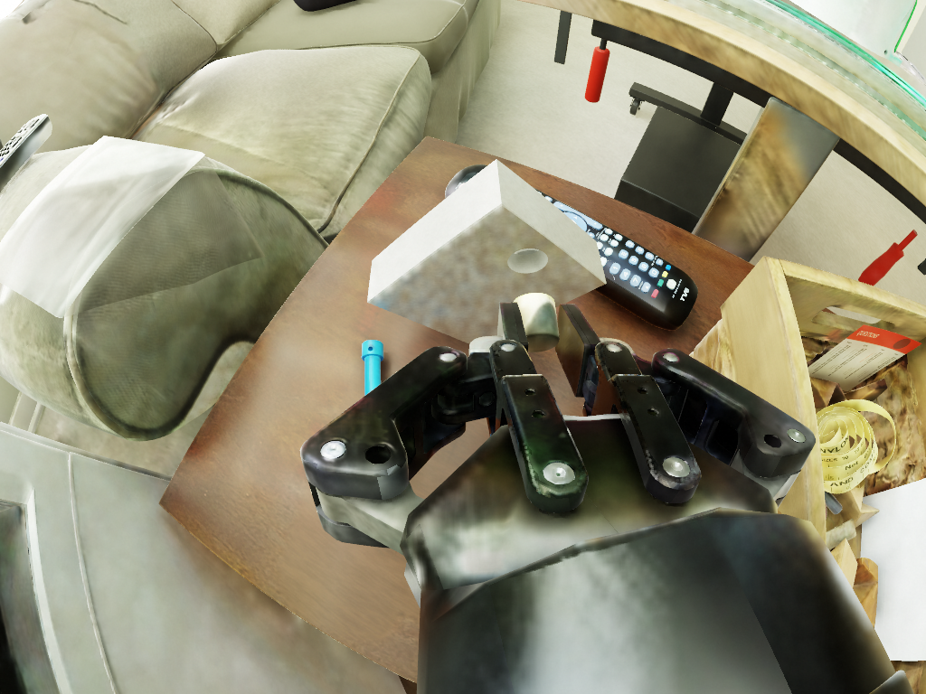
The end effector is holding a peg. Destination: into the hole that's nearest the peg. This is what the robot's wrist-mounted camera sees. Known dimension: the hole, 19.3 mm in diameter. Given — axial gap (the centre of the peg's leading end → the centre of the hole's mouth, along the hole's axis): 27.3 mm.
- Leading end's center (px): (533, 302)
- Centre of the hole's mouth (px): (527, 261)
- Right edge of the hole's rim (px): (548, 259)
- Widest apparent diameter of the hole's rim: 41 px
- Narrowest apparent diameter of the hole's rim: 24 px
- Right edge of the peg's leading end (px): (554, 300)
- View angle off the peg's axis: 60°
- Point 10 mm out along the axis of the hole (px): (529, 278)
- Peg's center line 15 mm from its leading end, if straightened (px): (536, 333)
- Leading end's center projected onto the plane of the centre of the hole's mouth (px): (526, 252)

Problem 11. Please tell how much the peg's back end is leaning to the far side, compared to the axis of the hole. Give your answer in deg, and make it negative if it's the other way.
1

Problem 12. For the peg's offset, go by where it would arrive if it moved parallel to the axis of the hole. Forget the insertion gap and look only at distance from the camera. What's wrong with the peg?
Too close to the camera.

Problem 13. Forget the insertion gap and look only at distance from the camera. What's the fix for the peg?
Move it away from the camera.

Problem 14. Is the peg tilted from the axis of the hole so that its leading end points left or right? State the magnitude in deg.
0°
